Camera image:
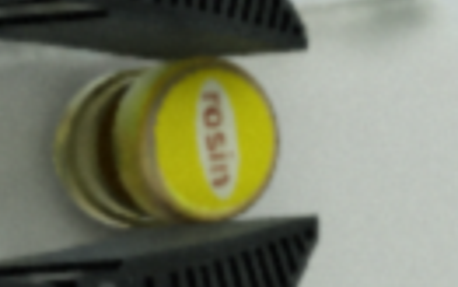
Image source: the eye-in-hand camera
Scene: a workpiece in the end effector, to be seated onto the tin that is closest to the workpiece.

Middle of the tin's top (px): (165, 146)
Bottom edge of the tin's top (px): (170, 219)
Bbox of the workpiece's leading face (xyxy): [112, 60, 254, 224]
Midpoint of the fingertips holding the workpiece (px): (240, 137)
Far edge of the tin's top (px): (235, 141)
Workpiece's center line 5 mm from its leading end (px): (205, 140)
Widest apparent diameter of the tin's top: 148 px
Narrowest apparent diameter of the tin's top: 144 px
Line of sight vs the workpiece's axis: 37 deg
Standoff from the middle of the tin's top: 5 mm
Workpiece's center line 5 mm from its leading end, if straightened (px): (199, 140)
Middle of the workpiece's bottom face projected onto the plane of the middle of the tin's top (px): (177, 142)
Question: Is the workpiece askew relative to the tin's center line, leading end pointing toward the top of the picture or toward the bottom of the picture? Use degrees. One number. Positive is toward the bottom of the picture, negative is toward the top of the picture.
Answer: 1
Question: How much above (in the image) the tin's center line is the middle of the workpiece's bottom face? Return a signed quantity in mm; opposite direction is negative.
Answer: 1
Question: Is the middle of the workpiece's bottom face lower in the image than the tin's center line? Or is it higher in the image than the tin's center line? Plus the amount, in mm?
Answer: Higher, 1 mm
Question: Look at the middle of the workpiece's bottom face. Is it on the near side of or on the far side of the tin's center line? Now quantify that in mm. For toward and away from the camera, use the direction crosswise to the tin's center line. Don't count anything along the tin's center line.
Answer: Far side, 2 mm
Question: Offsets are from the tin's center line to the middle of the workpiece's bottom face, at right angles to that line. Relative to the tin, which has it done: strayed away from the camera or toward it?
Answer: away
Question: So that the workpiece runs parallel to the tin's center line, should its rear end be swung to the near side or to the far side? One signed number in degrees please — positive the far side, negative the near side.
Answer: -14
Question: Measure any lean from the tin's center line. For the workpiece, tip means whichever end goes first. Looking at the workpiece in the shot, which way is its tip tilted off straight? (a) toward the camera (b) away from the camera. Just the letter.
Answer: a
